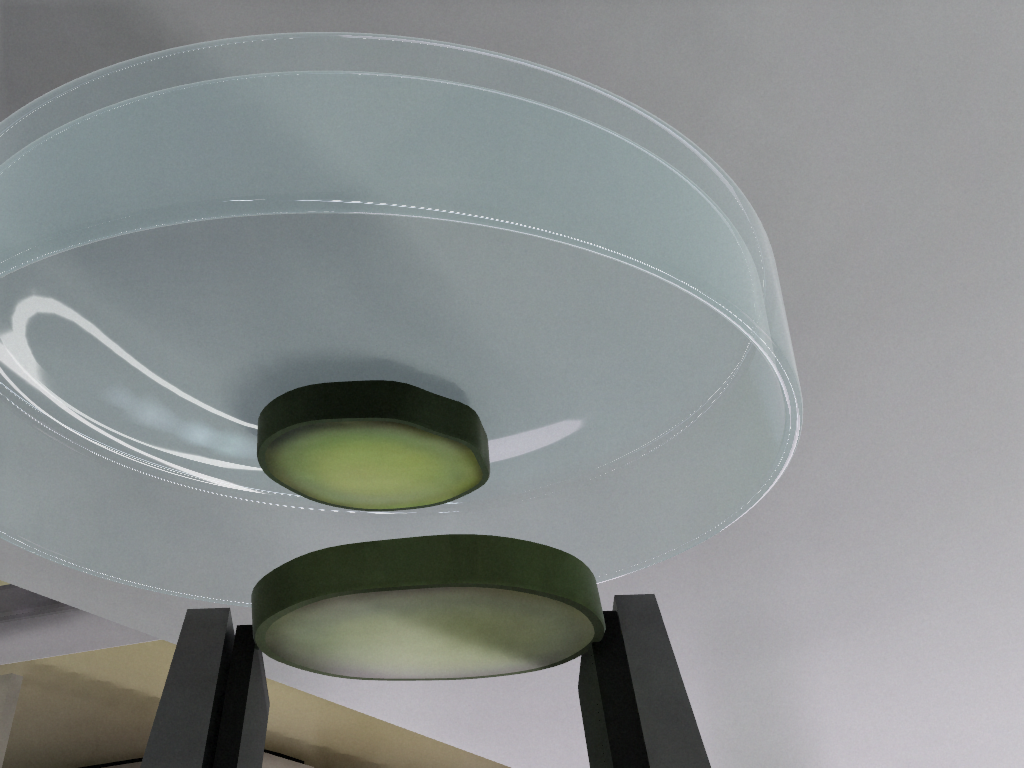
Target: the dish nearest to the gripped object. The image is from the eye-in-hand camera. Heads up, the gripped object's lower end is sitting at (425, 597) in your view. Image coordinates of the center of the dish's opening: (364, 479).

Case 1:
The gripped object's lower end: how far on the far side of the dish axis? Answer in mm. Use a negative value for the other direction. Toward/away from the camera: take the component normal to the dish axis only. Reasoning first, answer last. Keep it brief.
Leading end at (425, 597), dish at (364, 479)
Gap along the axis ≈ 18.2 mm
Pushed straight in, it lands at (425, 429)
Its miss has a component of 50.6 px towards the camera
Scale that way ≈ 4.06 px/mm
Offset = 50.6 / 4.06 = 12.5 mm
Final answer: -12.5

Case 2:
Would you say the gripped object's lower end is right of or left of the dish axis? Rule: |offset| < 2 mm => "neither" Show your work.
Leading end at (425, 597), dish at (364, 479)
Gap along the axis ≈ 18.2 mm
Pushed straight in, it lands at (425, 429)
Its miss has a component of 59.6 px right
Scale that way ≈ 9.22 px/mm
Offset = 59.6 / 9.22 = 6.5 mm
Final answer: Right

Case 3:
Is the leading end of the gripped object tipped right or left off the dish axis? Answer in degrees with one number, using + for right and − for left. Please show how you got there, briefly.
Leading end at (425, 597)
10 mm back along its center line: (426, 702)
If it were straight, that would be at (425, 702)
The difference has a component of 0.9 px right
At about 10.96 px/mm, that's 0.9 / 10.96 = 0.1 mm
Its rear end leans asin(0.1 / 10) = 1° that way, so its leading end points left
Final answer: -1
